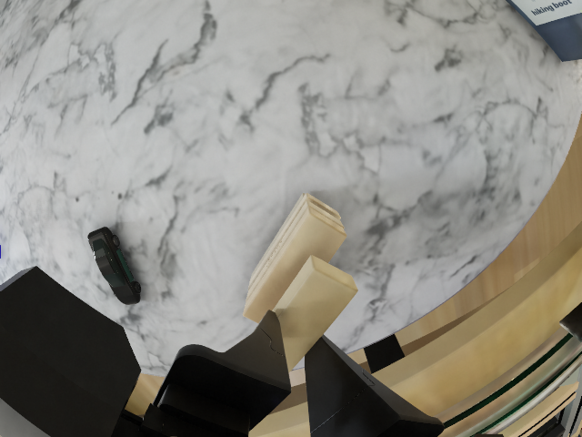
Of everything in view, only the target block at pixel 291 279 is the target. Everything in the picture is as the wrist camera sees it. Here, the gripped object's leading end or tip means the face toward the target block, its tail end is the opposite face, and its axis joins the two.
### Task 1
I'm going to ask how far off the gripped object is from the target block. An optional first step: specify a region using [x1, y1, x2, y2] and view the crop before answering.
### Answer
[140, 130, 400, 390]
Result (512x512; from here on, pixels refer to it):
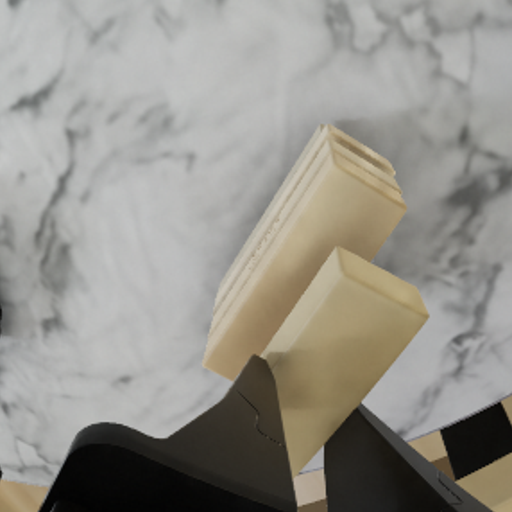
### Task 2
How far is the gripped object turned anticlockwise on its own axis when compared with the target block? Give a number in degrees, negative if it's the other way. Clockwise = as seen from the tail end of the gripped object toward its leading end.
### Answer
1
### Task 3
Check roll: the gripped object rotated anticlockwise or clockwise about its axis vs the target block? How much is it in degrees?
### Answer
anticlockwise, 1°
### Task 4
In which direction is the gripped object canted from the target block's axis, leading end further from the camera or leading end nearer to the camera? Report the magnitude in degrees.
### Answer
nearer, 2°
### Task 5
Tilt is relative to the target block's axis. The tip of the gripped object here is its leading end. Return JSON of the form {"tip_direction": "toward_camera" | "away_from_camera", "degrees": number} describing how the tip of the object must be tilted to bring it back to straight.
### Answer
{"tip_direction": "away_from_camera", "degrees": 2}
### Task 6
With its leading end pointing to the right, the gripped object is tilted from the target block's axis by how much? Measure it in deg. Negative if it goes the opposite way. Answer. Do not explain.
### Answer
-2
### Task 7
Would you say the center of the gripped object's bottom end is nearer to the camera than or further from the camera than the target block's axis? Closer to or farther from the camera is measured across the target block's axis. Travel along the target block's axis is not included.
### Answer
further
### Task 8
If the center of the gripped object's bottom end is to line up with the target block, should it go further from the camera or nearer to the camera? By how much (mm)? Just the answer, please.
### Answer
nearer, 16.8 mm
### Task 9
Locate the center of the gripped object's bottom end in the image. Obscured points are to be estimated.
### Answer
(298,375)
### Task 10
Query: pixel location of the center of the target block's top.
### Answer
(298,294)
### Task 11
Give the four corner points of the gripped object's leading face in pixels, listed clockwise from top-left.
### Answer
(336,243), (419,287), (269,472), (196,443)
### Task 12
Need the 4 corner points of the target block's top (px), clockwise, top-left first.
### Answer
(334,161), (411,208), (268,401), (199,366)
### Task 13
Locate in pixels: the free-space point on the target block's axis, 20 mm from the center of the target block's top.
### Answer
(298,331)
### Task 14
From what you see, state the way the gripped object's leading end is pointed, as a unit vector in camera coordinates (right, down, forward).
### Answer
[-0.03, -0.30, 0.95]
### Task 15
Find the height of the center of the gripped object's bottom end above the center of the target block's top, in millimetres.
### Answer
14.9 mm
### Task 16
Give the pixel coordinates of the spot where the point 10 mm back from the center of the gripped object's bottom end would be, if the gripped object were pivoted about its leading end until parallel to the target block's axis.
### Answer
(298,398)
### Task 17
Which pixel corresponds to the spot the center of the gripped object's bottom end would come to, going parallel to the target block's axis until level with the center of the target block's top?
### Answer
(298,345)
